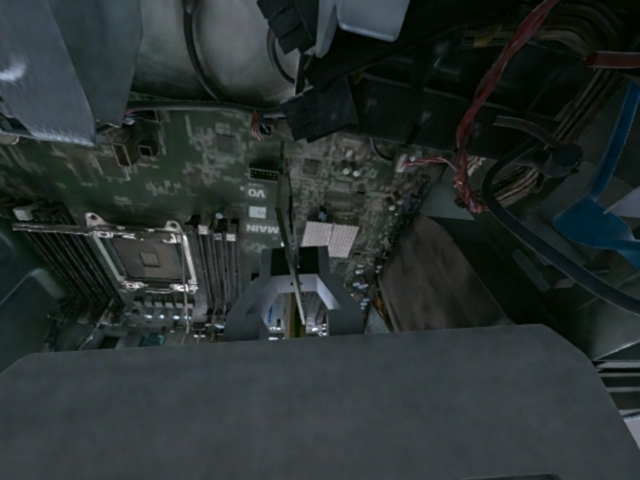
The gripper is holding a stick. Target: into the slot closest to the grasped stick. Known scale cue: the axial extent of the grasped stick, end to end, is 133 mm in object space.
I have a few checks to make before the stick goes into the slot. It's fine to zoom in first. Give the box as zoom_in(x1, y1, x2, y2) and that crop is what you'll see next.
zoom_in(200, 130, 440, 370)
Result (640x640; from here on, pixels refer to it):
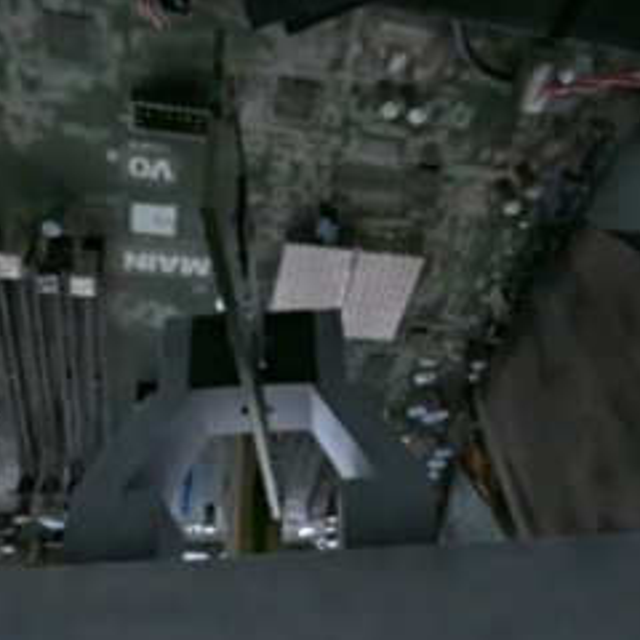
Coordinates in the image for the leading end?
(277, 463)
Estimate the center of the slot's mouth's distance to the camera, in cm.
22.8 cm
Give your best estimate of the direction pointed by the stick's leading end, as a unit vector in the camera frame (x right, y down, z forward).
[0.01, 0.53, 0.85]
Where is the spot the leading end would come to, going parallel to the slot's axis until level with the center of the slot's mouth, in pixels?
(261, 520)
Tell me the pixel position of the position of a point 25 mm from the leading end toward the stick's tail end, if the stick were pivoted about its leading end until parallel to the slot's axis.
(292, 411)
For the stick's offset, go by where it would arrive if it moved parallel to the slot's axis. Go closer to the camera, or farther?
Farther.
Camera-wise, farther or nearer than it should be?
Nearer
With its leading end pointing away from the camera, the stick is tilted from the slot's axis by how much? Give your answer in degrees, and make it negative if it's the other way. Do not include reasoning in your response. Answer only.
17
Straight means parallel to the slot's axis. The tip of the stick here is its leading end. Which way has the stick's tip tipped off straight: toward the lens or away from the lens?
Away from the lens, by 17°.
